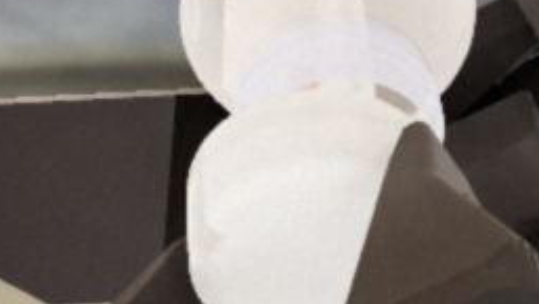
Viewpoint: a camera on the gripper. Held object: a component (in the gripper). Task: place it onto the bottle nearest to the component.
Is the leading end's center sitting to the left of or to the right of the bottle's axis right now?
left

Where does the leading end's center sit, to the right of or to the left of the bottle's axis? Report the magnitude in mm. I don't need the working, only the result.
left, 4.4 mm

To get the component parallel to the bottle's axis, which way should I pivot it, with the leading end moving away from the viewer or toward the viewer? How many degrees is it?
toward, 1°

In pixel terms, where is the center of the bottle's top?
(340,156)

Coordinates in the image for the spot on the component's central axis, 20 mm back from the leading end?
(321,273)

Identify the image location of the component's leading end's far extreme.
(324,276)

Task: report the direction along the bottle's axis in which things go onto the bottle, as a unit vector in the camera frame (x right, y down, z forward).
[-0.07, -0.63, 0.77]

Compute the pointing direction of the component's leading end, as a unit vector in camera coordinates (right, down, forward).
[-0.06, -0.62, 0.78]

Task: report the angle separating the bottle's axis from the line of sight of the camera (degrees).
40°

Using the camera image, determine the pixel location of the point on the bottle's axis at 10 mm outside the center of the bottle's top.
(344,196)

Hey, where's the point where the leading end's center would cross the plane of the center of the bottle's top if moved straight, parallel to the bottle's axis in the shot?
(314,158)
